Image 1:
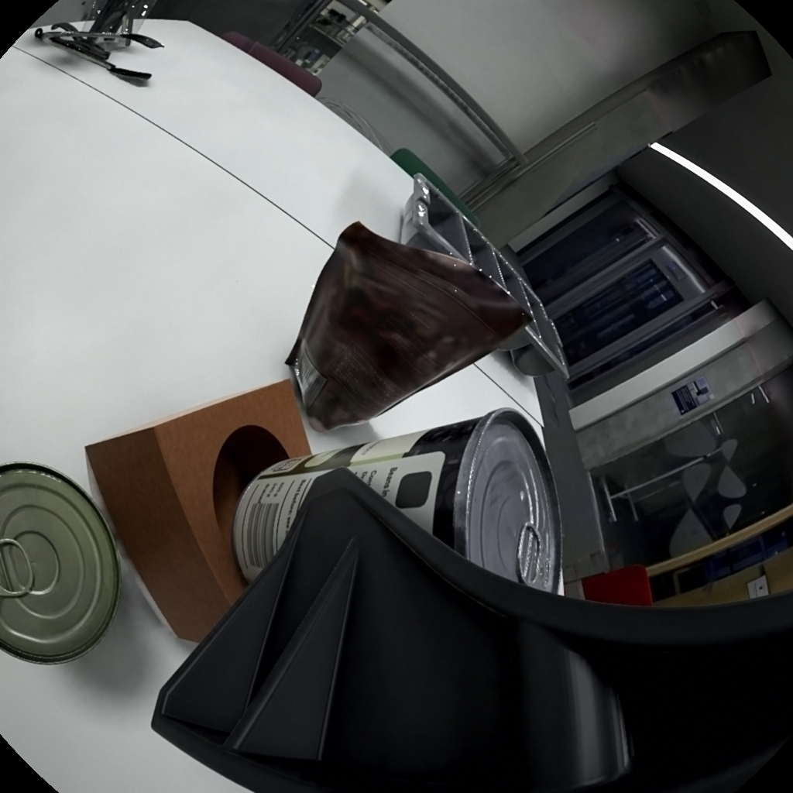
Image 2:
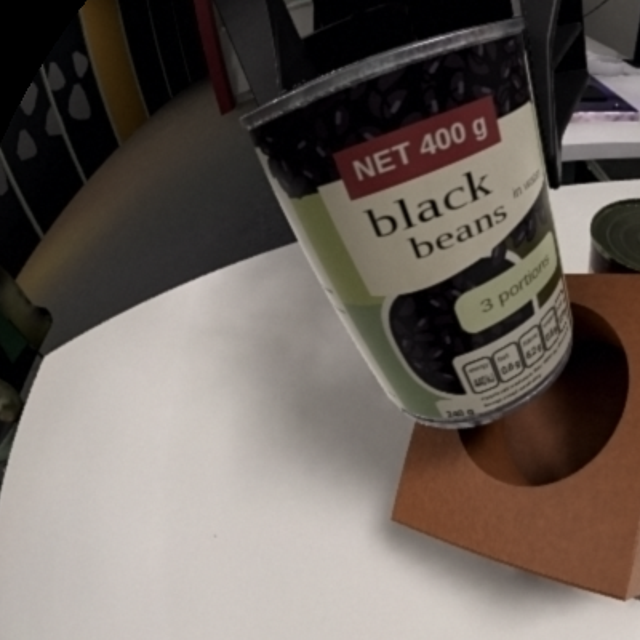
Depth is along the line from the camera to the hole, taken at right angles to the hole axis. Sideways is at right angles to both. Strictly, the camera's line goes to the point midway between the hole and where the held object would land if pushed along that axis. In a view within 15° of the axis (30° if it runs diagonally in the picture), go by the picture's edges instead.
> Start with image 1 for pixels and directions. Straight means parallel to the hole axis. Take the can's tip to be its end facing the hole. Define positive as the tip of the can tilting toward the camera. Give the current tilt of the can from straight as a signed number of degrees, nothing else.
-25
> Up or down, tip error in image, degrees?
Up 3°
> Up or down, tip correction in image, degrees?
Down 3°
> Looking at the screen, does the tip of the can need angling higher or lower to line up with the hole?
Lower
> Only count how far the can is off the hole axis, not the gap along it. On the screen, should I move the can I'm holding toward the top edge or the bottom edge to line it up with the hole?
top
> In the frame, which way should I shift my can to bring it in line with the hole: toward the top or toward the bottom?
top
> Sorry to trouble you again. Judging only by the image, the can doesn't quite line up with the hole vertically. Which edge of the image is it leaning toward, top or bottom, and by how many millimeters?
Bottom, 19.2 mm
